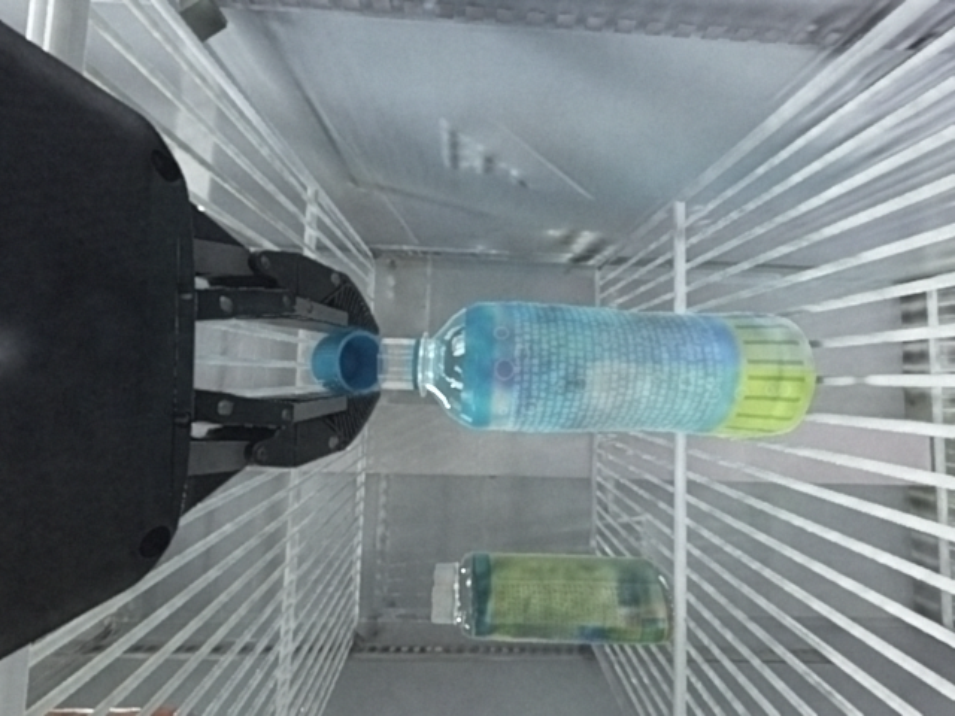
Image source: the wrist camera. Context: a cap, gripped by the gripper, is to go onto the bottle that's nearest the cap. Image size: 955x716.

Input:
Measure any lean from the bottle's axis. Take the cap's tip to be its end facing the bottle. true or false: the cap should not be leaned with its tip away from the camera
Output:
false

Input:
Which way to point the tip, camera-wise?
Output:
Away from the camera.
